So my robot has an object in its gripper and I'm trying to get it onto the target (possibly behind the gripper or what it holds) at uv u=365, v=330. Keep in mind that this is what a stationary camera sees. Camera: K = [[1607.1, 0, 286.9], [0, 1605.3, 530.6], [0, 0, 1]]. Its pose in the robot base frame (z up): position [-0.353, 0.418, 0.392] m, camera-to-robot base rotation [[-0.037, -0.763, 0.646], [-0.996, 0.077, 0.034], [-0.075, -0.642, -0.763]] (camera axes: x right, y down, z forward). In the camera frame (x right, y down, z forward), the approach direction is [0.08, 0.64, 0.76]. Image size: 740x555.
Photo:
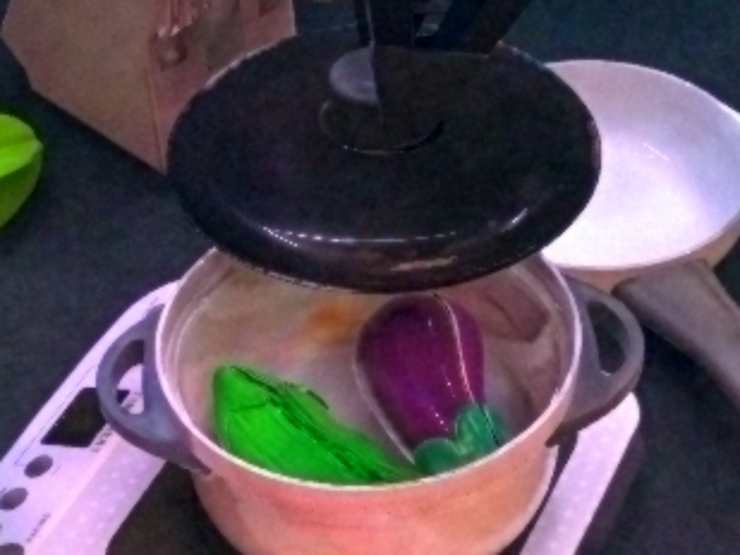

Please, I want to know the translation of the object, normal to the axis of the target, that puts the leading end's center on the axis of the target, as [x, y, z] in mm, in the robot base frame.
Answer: [-28.8, 7.6, 0.0]
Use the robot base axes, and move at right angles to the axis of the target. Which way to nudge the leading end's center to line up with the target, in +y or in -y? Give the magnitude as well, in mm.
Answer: 8 mm +y
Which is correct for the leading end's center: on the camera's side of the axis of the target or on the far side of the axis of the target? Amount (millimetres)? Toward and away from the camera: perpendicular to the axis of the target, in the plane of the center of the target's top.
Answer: 29 mm to the far side
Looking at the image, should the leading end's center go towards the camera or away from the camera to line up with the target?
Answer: Towards
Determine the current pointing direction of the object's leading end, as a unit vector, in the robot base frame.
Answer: [-0.02, 0.03, -1.00]
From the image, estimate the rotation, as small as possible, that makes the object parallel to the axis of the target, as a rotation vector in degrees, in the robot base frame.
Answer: [-2, -1, 0]
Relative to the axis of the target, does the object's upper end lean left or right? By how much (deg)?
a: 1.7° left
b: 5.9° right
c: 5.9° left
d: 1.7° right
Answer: d
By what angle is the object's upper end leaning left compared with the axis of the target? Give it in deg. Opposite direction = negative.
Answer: -1.7
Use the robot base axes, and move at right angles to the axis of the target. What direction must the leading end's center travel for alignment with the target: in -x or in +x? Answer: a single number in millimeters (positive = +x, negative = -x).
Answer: -29
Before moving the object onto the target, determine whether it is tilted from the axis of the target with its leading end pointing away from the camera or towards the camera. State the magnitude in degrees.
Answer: 1.3° towards
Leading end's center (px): (381, 156)
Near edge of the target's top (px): (371, 490)
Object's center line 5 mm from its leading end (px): (381, 140)
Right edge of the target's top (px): (581, 319)
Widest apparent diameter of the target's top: 427 px
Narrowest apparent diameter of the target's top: 291 px
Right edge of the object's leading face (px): (596, 149)
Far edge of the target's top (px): (360, 195)
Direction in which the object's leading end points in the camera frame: [0.05, 0.66, 0.75]
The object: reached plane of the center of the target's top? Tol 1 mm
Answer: No
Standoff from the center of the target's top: 36 mm
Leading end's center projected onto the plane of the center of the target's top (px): (385, 259)
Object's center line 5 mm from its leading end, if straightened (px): (381, 140)
